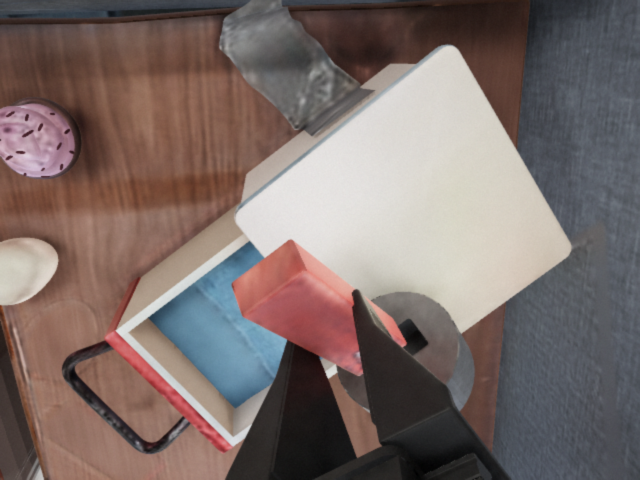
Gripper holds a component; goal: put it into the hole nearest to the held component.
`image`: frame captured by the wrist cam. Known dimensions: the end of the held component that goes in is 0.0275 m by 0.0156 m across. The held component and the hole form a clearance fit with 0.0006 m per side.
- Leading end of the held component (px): (376, 347)
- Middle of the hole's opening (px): (394, 348)
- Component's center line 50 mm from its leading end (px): (320, 312)
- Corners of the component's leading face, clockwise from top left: (345, 349), (392, 317), (408, 344), (358, 378)
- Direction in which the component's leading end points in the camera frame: [0.51, 0.43, 0.75]
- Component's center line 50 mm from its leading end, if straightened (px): (330, 298)
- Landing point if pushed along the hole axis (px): (380, 352)
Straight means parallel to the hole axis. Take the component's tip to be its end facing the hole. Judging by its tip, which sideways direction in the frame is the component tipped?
Right
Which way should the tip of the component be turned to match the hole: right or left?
Left
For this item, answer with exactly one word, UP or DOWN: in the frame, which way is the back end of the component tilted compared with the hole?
DOWN
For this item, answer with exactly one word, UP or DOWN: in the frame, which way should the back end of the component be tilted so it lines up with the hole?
UP
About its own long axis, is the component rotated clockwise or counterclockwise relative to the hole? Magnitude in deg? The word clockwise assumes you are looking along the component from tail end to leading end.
Clockwise, 6°
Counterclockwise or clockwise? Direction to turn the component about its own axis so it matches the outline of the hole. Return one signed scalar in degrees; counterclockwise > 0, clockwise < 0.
6
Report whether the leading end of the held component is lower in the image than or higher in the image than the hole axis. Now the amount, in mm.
Lower, 0.7 mm
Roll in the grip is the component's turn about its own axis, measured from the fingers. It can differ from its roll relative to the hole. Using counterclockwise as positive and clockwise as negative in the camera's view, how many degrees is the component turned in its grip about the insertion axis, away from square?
+6°
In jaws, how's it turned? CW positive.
-6°
